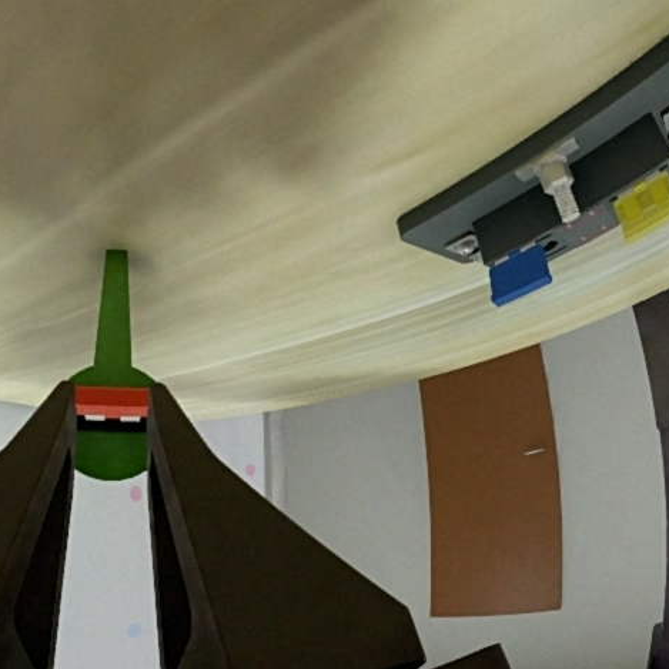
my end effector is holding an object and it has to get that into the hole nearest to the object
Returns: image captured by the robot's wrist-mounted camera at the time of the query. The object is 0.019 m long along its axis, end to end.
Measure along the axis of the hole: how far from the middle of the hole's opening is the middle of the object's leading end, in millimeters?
Unclear when looking along the axis: probably 3 to 18 mm. A side view would settle it.
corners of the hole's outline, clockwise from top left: [73, 408], [148, 411], [148, 432], [72, 429]
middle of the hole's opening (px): [111, 421]
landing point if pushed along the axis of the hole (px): [112, 422]
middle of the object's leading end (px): [112, 419]

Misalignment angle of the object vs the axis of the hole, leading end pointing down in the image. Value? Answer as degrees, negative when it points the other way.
10
